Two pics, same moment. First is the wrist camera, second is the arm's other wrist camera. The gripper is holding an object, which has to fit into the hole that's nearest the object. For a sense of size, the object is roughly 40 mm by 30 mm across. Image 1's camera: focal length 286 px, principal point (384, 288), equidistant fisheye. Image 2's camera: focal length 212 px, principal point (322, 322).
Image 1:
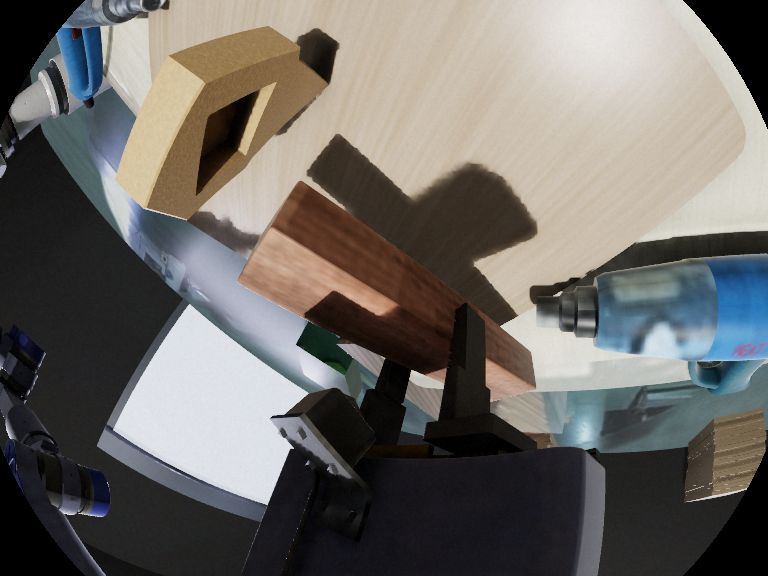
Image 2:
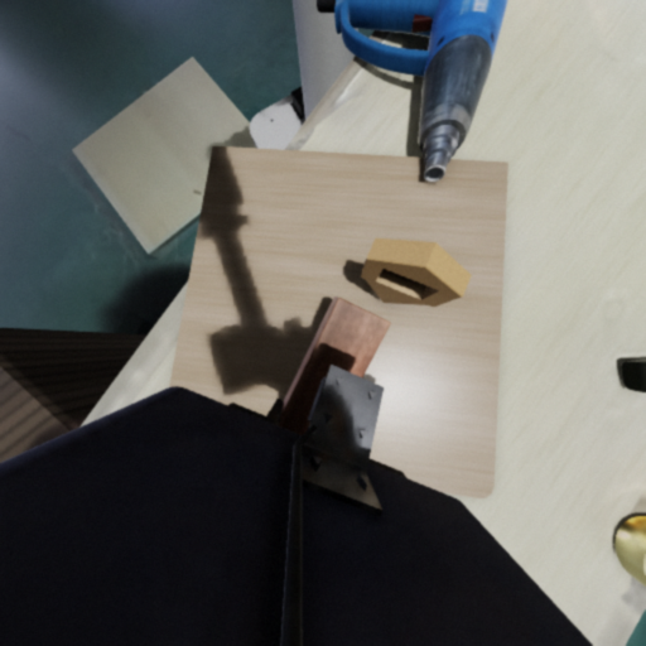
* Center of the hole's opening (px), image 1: (231, 139)
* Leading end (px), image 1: (264, 231)
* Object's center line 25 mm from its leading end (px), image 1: (316, 263)
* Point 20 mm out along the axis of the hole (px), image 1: (271, 172)
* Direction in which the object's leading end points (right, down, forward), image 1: [-0.75, -0.47, -0.47]
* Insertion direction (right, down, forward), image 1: [-0.72, -0.60, -0.34]
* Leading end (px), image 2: (360, 308)
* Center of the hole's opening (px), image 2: (404, 285)
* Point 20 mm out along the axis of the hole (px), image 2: (393, 309)
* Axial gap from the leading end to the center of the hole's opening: 30 mm
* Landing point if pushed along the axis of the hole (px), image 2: (376, 271)
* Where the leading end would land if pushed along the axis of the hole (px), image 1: (210, 186)
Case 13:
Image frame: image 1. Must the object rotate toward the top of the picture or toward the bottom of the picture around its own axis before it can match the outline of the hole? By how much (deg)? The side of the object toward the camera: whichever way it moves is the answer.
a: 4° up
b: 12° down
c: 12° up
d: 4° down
b
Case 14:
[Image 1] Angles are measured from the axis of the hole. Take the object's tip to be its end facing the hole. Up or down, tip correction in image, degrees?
Up 7°
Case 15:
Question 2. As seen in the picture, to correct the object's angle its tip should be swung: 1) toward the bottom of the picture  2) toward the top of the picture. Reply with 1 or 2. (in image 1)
2
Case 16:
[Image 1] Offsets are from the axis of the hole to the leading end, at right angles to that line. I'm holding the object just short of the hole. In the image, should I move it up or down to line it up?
up
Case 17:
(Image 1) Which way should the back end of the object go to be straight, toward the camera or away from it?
Toward the camera, by 8°.
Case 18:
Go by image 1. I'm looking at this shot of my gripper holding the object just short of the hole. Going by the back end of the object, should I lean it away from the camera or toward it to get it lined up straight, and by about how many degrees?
Toward the camera, 8°
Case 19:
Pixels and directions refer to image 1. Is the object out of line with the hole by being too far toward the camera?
No
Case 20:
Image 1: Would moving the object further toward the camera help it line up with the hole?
Yes
